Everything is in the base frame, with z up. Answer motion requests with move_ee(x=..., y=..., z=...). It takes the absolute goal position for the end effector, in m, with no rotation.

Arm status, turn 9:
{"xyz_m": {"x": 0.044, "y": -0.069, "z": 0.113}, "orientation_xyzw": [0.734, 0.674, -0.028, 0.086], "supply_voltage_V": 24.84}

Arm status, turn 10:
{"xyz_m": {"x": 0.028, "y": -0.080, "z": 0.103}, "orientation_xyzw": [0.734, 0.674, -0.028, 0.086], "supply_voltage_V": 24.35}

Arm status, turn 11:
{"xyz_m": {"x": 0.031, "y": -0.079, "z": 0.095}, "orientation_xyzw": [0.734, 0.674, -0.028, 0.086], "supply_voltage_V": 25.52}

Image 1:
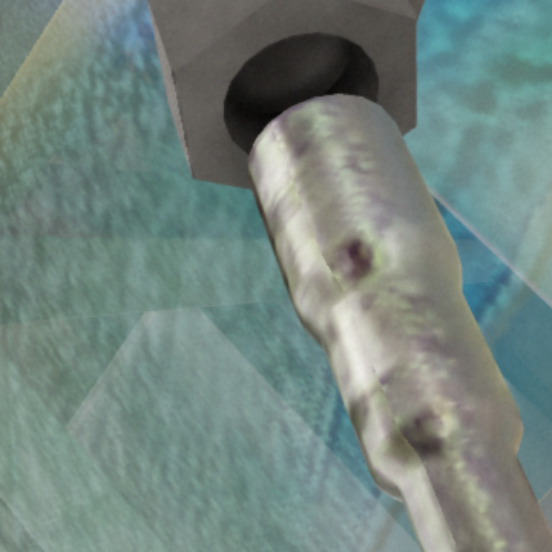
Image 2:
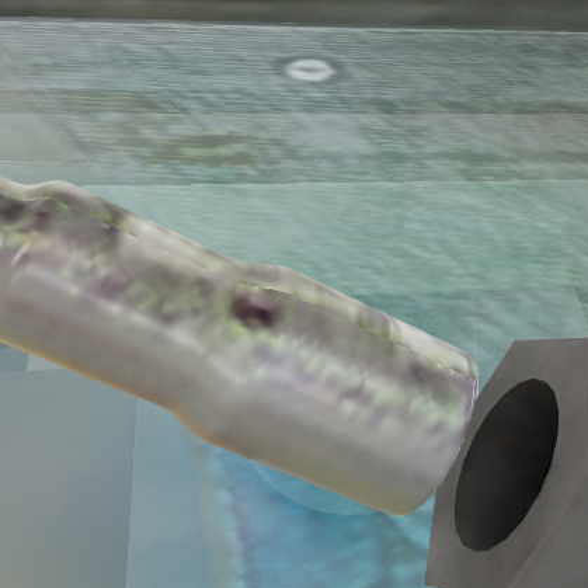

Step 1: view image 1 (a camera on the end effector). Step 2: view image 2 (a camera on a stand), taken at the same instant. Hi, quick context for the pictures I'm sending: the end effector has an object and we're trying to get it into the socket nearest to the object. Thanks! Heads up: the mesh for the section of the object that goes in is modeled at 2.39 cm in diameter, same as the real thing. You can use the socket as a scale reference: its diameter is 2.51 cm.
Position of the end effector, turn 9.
{"x": 0.044, "y": -0.069, "z": 0.113}

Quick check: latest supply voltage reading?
25.52 V
